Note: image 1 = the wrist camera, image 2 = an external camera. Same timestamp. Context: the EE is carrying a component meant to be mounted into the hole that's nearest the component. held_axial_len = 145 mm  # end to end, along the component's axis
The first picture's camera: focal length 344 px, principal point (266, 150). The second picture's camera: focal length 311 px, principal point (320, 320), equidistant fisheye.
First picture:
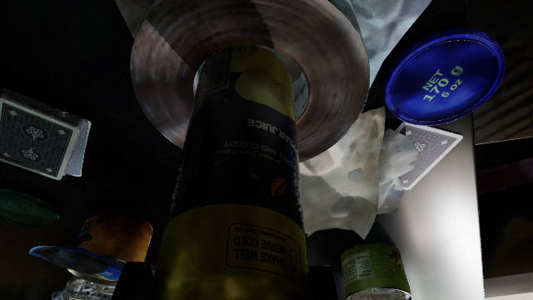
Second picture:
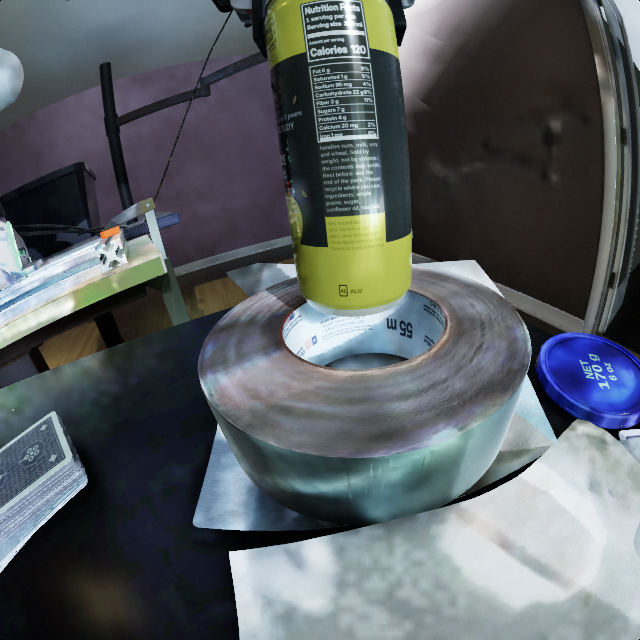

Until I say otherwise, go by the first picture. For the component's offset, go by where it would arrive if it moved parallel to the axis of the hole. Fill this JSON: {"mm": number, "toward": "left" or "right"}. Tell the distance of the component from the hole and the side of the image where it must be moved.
{"mm": 3.8, "toward": "right"}

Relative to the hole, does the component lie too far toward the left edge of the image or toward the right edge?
It lies too far toward the left edge.

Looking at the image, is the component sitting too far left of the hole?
Yes

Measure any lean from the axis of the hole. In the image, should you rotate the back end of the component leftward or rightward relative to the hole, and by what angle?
Leftward, 2°

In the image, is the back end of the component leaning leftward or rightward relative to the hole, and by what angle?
Rightward, 2°

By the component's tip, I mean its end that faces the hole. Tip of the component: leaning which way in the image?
Left

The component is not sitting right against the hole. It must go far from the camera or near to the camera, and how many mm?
Far from the camera, by 16.4 mm.

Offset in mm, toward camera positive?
16.4 mm

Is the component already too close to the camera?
Yes
